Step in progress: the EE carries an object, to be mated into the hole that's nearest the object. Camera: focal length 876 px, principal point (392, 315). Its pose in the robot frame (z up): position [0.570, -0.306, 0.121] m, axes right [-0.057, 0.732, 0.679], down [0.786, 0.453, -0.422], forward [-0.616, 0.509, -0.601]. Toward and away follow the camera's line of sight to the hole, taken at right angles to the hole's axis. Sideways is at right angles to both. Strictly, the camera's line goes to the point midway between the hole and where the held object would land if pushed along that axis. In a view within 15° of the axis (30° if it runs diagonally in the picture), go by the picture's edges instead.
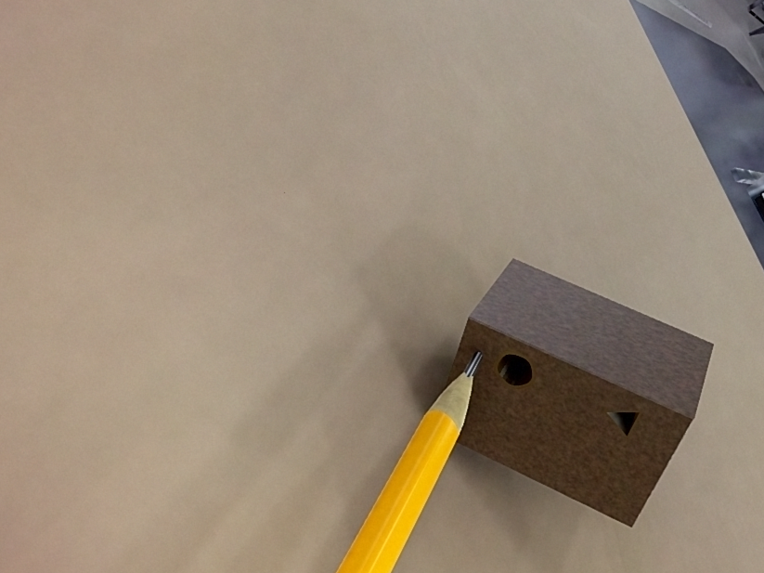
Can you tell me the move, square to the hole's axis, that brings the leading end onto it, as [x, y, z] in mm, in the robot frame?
[3.4, 5.9, 4.0]

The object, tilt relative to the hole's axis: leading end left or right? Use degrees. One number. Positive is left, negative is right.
4

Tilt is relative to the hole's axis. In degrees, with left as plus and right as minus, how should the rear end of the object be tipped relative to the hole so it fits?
+4°

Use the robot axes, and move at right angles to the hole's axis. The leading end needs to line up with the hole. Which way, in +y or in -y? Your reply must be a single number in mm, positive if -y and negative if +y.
-5.9

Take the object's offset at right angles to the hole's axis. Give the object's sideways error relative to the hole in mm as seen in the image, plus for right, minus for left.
-7.8 mm

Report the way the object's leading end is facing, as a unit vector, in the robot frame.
[-0.89, 0.45, -0.03]

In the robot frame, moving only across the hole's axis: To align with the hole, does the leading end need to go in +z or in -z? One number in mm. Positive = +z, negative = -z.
4.0

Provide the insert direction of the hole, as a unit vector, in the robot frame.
[-0.87, 0.50, 0.00]
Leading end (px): (479, 353)
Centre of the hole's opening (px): (514, 370)
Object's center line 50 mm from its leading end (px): (392, 518)
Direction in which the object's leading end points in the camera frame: [0.36, -0.49, 0.80]
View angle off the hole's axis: 36 degrees
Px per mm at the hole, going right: 5.0

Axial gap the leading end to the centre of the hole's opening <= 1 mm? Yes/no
Yes
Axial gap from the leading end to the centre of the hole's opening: 0.4 mm
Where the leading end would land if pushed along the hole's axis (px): (480, 352)
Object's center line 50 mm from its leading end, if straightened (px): (373, 507)
